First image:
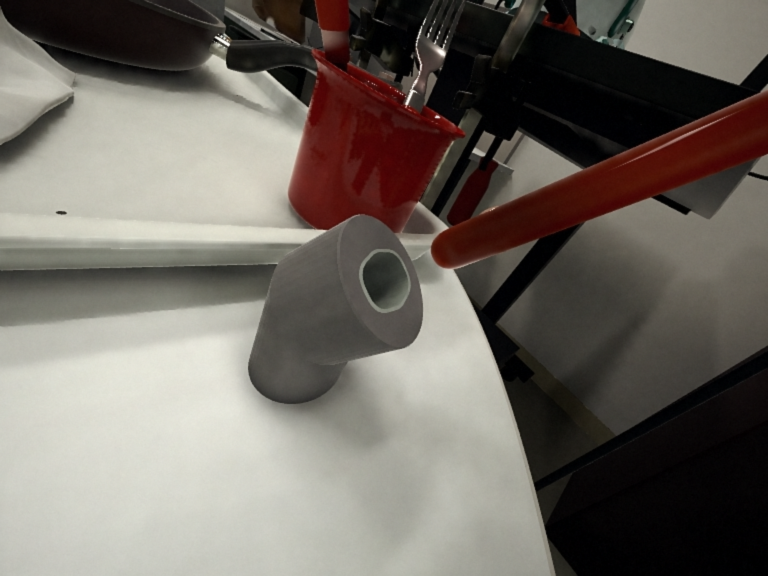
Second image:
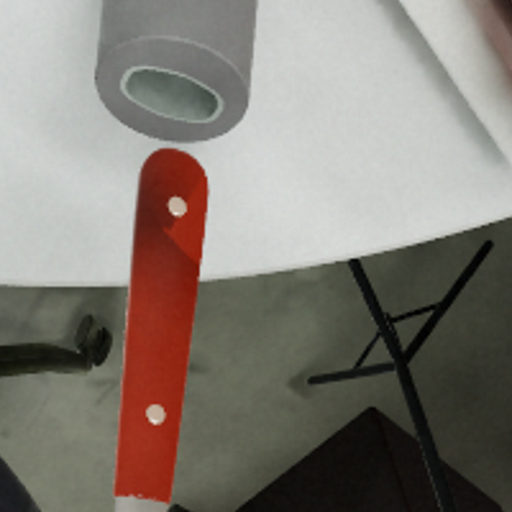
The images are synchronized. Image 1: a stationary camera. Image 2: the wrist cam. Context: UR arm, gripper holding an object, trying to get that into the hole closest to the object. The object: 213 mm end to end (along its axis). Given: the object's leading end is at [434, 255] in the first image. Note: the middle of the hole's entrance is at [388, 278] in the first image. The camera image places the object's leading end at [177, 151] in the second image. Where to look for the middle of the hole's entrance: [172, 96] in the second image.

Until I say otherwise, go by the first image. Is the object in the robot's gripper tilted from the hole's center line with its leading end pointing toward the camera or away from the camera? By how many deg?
0.7° away
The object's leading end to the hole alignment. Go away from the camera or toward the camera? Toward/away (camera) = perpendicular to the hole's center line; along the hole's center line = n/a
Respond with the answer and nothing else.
Toward
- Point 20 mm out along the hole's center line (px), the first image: [455, 252]
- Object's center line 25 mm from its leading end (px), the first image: [538, 213]
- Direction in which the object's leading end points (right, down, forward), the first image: [-0.79, 0.30, 0.53]
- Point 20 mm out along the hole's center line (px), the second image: [165, 175]
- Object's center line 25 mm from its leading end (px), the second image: [167, 251]
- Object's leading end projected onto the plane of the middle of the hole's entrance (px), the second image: [182, 96]
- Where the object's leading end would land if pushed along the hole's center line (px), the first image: [389, 273]
